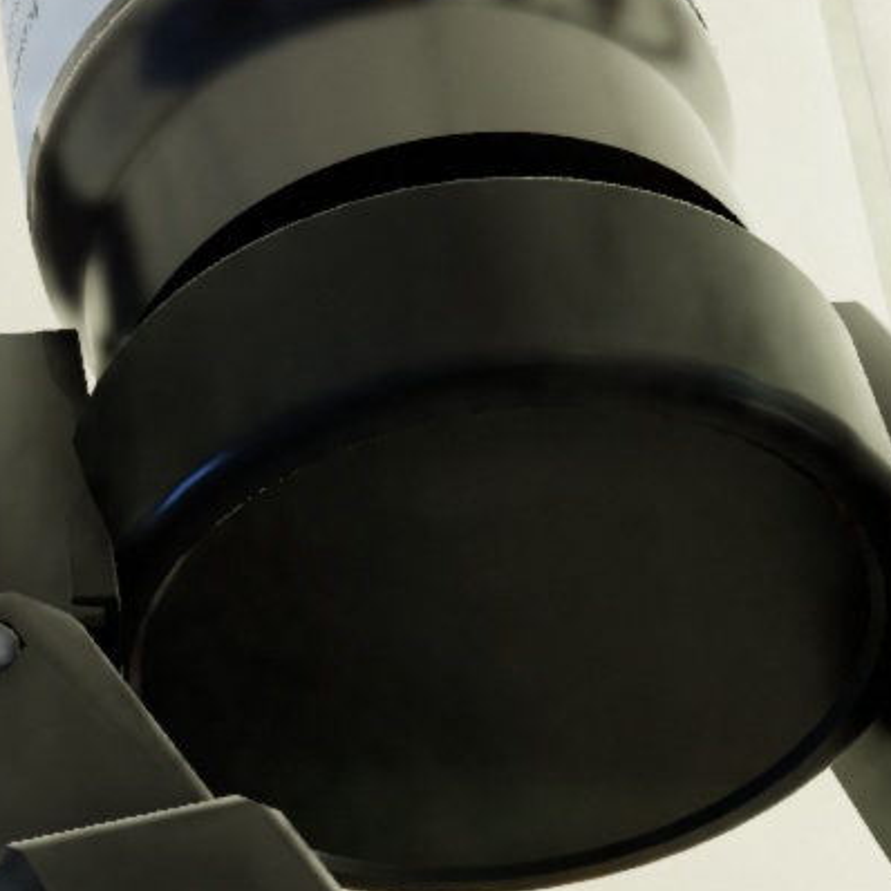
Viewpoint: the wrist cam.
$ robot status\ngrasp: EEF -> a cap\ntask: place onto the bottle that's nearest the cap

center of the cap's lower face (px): (459, 468)
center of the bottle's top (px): (448, 412)
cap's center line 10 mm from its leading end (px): (490, 606)
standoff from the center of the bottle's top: 4.3 mm
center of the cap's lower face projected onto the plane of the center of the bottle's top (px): (444, 419)
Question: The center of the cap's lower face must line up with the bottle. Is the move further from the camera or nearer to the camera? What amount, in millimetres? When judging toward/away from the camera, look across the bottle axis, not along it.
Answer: 0.4 mm nearer
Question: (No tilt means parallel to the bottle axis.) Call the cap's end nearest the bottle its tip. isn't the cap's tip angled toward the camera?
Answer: yes
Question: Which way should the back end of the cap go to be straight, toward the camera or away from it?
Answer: Toward the camera, by 4.4°.
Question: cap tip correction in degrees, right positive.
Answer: -3.5
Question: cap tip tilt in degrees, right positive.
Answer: 3.5
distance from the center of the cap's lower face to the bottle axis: 0.5 mm
